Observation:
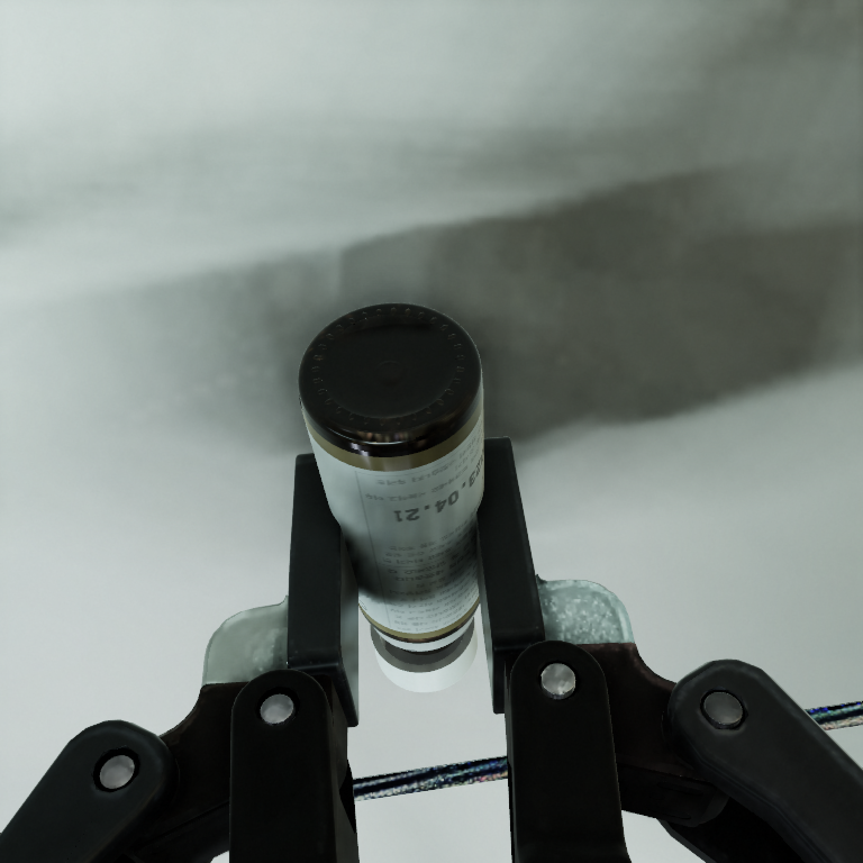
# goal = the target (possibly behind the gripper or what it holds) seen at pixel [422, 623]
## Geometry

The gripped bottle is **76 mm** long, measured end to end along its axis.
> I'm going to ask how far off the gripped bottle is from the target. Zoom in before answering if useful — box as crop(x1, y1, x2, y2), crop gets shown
crop(260, 410, 570, 720)
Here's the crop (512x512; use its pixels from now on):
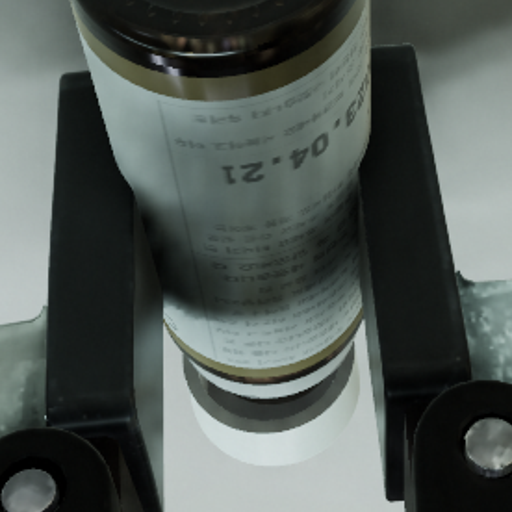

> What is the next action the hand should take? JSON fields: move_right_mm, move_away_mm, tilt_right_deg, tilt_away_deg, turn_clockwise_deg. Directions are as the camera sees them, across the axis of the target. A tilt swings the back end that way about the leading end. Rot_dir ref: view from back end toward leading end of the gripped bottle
{"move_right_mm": -0.7, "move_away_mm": 1.6, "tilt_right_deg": -2, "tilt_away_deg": 5, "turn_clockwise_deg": 0}

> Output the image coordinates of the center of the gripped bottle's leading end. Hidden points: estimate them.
(271, 340)

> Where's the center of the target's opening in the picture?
(268, 352)

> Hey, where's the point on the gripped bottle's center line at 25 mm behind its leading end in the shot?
(257, 241)

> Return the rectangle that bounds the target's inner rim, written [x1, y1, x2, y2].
[197, 289, 339, 419]

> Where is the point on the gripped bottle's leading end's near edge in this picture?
(285, 404)

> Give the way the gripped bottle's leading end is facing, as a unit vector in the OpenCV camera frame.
[0.05, 0.59, 0.80]

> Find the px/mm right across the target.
8.1

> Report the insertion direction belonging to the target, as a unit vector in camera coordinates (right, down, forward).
[0.10, 0.65, 0.76]

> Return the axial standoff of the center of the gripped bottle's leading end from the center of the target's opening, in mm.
5.5

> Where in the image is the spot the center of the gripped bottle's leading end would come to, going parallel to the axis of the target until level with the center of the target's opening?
(276, 362)

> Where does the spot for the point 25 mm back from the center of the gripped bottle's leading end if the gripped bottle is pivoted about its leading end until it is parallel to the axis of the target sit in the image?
(247, 227)
